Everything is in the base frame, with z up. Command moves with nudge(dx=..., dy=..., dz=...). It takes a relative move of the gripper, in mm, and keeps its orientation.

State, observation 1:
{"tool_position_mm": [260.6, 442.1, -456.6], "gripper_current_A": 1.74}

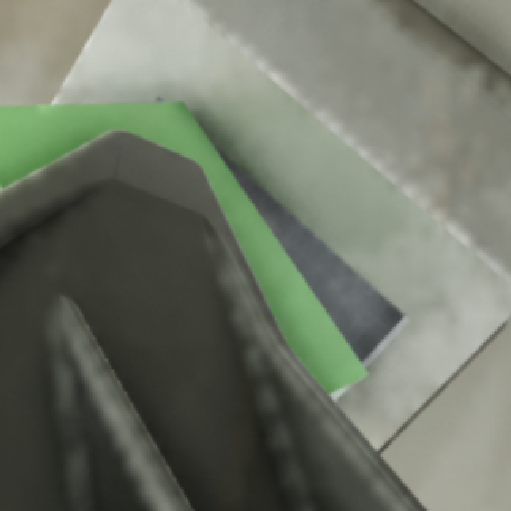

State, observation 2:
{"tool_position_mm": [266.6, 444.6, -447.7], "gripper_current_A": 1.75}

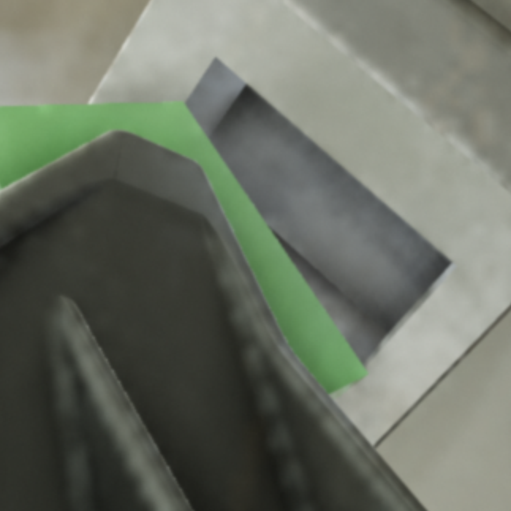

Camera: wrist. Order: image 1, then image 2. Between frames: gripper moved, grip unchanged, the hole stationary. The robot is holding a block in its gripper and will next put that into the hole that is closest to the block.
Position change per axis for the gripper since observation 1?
[6.0, 2.5, 8.9]
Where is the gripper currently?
[266.6, 444.6, -447.7]
